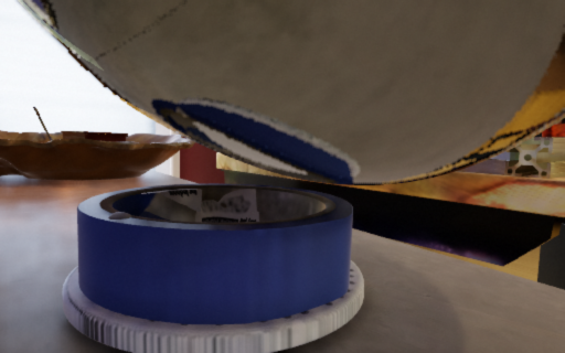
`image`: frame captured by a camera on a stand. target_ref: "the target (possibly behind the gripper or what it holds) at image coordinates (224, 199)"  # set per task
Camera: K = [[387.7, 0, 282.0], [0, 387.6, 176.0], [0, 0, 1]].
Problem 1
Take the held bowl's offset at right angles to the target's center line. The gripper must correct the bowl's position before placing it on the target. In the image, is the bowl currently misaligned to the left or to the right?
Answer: To the left

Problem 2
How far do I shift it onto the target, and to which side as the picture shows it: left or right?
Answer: 2.6 mm to the right

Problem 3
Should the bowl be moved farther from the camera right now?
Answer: Yes

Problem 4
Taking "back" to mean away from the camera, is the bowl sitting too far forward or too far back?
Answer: too far forward

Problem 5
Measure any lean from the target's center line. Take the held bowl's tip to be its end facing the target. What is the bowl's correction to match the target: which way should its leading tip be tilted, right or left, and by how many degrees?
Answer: Right, 23 degrees

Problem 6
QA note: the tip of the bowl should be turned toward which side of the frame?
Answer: Right

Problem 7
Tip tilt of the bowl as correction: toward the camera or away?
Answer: As correction, the tip should be tilted 15° toward the camera.

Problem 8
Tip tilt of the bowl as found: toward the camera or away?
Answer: As found, the tip is tilted 15° away from the camera.
